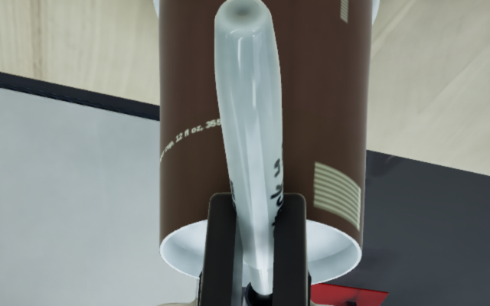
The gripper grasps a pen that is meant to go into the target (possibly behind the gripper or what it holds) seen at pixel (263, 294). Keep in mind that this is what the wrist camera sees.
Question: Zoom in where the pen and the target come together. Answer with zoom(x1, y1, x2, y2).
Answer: zoom(210, 206, 310, 306)
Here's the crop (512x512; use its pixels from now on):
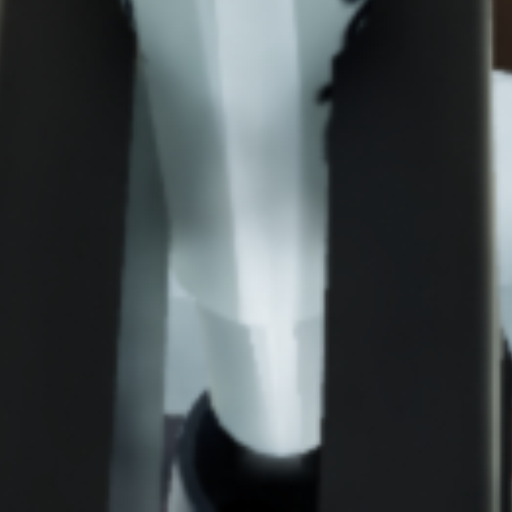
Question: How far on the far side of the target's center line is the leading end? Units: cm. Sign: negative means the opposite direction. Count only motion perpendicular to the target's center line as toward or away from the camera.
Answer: 0.16
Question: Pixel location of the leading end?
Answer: (281, 383)
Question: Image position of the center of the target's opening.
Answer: (274, 454)
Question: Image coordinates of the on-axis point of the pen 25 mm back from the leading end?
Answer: (269, 230)
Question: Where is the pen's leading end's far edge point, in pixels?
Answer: (296, 314)
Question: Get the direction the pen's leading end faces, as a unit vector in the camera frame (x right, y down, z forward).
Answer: [0.06, 0.52, 0.85]
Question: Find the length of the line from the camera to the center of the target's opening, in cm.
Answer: 18.5 cm
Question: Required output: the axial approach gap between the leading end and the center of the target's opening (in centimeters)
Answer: 0.89
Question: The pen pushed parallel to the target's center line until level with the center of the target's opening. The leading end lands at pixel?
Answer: (272, 428)
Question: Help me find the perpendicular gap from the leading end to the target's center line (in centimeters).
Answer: 0.17
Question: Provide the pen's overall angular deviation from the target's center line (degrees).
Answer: 6
